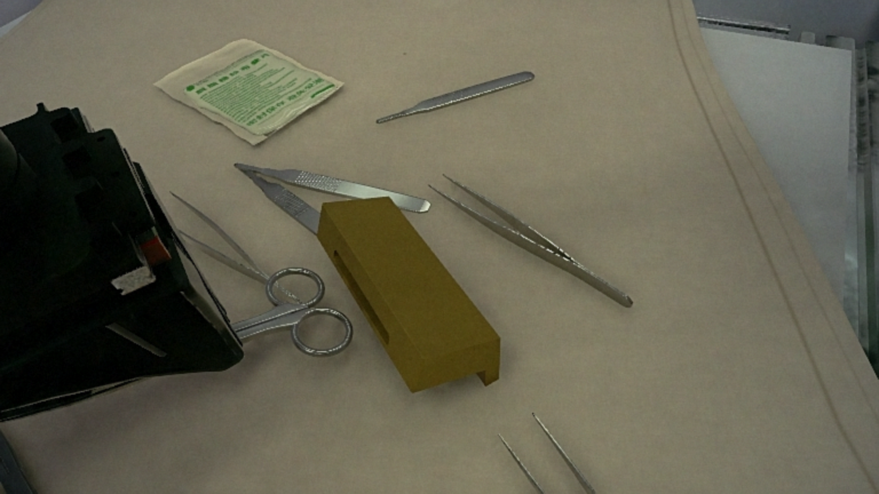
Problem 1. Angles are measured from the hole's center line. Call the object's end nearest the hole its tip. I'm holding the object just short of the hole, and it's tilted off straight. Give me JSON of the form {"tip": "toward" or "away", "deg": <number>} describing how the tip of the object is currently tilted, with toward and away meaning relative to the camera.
{"tip": "toward", "deg": 3}

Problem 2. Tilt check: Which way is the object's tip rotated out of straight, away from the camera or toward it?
The tip is rotated 3° toward the camera.

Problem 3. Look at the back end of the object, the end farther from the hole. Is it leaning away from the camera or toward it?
Away

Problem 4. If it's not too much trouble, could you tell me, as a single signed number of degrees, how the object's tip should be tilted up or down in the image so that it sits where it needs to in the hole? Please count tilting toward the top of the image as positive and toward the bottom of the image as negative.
-7°

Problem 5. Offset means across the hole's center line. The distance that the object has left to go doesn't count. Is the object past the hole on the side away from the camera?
Yes

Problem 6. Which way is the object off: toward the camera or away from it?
Away from the camera, 14.9 mm.
